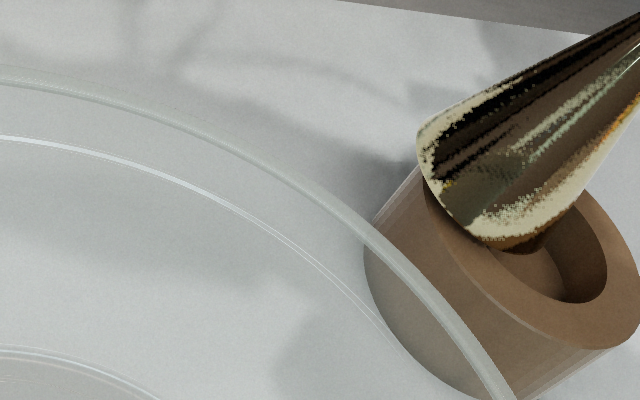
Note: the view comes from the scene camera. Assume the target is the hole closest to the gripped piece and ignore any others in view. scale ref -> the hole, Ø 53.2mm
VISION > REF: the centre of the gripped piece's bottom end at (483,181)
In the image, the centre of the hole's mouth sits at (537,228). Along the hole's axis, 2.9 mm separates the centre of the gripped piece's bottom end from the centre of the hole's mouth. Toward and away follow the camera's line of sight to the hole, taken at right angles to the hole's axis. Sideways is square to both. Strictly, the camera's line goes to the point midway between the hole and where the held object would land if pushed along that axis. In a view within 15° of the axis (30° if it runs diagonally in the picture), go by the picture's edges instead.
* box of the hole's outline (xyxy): [464, 162, 607, 303]
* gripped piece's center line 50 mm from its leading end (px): (612,72)
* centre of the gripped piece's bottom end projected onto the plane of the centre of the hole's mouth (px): (478,187)
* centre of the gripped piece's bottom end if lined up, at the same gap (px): (543,223)
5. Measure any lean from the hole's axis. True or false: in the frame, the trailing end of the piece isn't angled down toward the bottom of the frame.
False
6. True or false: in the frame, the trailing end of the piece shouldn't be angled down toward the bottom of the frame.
True
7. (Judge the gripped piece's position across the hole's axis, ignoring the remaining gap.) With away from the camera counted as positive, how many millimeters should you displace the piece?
6 mm
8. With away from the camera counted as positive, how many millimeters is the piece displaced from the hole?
-6 mm
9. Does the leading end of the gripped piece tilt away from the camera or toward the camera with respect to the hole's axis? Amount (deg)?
toward, 2 deg
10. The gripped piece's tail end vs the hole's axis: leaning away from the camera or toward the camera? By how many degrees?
away, 2 deg
